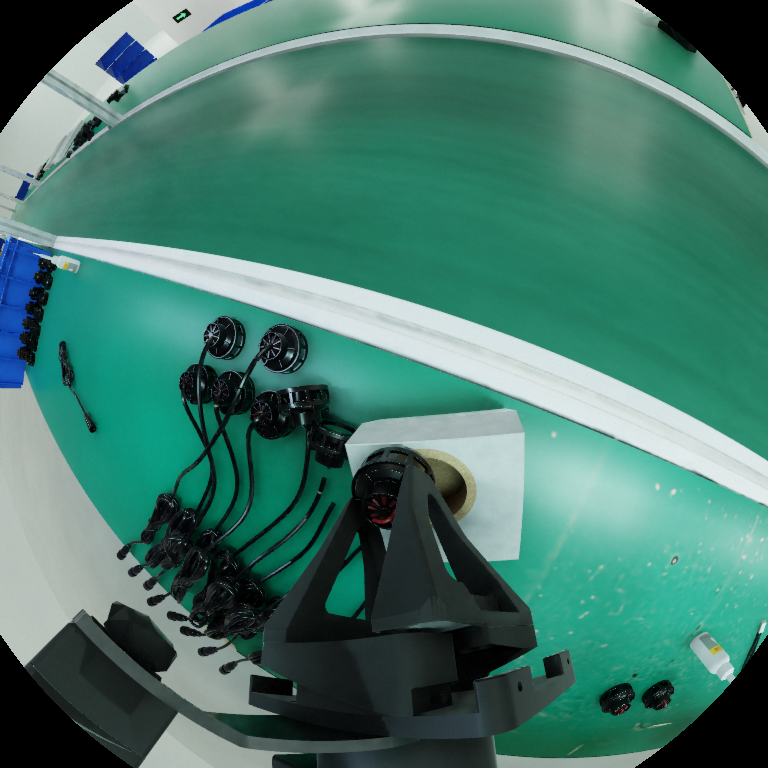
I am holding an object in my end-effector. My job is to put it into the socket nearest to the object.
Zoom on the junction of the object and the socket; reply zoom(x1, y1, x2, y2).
zoom(280, 330, 480, 530)
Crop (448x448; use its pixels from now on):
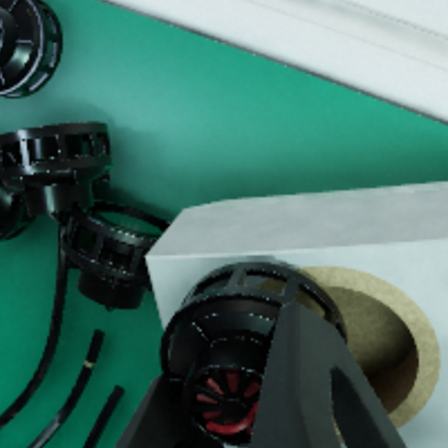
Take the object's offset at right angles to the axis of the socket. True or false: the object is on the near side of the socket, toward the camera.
True
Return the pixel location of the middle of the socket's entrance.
[330, 362]
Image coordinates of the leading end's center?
[262, 335]
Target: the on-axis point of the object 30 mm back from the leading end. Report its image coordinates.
[229, 421]
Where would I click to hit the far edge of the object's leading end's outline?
[244, 396]
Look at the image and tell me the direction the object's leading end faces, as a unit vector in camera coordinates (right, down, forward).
[0.24, -0.30, 0.92]
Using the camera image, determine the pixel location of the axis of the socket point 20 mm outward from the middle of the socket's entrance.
[316, 416]
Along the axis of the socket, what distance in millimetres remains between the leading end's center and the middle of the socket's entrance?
2.6 mm
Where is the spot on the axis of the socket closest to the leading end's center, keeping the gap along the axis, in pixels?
[328, 368]
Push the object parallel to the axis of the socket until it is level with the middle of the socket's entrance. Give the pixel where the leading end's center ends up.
[264, 329]
